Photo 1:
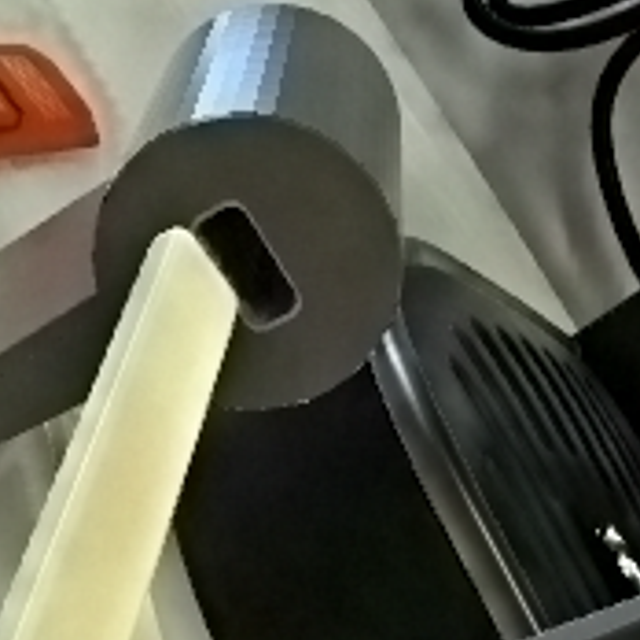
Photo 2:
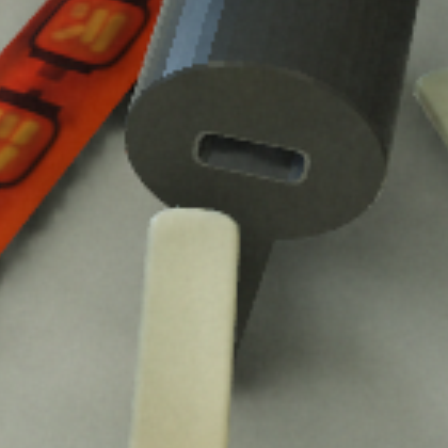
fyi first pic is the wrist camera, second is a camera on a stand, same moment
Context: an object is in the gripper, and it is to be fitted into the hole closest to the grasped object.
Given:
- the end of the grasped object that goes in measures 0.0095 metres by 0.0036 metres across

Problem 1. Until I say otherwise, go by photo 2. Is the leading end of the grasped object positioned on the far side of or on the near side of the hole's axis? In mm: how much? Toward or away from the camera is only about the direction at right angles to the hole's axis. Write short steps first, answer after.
Photo 2: leading end at (194, 213), hole at (250, 157)
Photo 1: leading end at (199, 263), hole at (246, 266)
Let g be the gap along the axis, d the offset away from photo 2's camera, and s the offset to the right in photo 2
s ≈ -4.1 mm
In photo 2 it looks 7.0 mm out along the axis: 0.75 g + 0.66 d + 0.01 s = 7.0
In photo 1 it looks -3.9 mm across the axis (right is positive): -0.76 d + 0.65 s = -3.9
Solving: g = 8.0 mm, d = 1.6 mm
So: Far side, 1.6 mm

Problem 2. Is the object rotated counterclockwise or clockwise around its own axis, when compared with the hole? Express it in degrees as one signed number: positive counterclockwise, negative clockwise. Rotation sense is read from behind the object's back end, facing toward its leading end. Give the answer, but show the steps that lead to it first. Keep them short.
Across its leading end, its midline runs from (151, 209) to (238, 216)
Matched to the hole, that would run from (151, 209) to (238, 217)
So it's rolled about 1° counterclockwise
So: 1

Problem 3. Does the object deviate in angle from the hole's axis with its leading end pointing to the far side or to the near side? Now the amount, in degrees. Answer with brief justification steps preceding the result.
If it were straight, the object would be seen about 51° from end-on
It's seen about 64° from end-on
Its back end leans 64 - 51 = 13° to the far side, so its leading end points to the near side
So: Near side, 13°
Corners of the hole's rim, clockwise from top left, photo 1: (188, 228), (238, 200), (302, 305), (253, 331)
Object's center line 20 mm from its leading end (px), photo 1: (149, 403)
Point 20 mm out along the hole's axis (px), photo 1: (228, 347)
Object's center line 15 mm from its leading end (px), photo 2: (185, 345)
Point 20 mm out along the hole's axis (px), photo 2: (213, 304)
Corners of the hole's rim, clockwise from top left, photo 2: (201, 131), (307, 152), (299, 184), (196, 162)
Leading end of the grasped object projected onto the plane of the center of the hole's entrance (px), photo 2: (209, 158)
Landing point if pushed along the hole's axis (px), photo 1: (207, 234)
